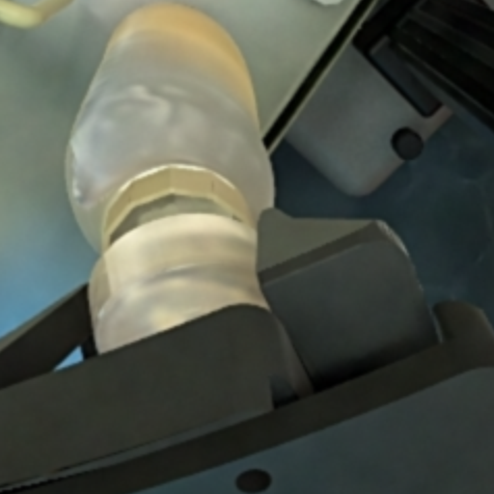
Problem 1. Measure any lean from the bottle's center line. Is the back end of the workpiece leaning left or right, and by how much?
Right, 6°
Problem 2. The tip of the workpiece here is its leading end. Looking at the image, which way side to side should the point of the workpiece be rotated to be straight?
Right
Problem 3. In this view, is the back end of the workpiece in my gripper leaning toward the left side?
No
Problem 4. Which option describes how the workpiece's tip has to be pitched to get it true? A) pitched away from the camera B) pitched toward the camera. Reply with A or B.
A
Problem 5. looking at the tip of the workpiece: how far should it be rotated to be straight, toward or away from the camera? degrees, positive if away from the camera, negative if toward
+19°
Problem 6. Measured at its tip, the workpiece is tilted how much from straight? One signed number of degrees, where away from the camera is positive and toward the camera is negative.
-19°
